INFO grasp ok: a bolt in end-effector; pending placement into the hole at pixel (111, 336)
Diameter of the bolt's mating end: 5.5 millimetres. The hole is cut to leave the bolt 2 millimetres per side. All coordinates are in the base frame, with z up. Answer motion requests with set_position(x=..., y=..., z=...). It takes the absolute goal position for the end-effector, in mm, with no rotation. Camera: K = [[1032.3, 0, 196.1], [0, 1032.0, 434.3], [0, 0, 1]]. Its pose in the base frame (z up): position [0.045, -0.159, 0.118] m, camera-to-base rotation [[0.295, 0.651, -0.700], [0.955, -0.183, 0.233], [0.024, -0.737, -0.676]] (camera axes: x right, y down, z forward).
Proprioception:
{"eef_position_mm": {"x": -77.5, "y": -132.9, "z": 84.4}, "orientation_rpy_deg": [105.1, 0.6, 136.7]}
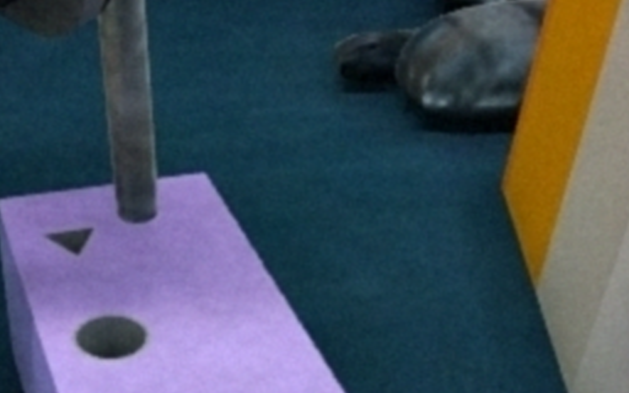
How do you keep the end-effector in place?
set_position(x=-77.5, y=-132.9, z=84.4)

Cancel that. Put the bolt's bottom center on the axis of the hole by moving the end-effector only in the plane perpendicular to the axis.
set_position(x=-70.2, y=-138.8, z=84.4)
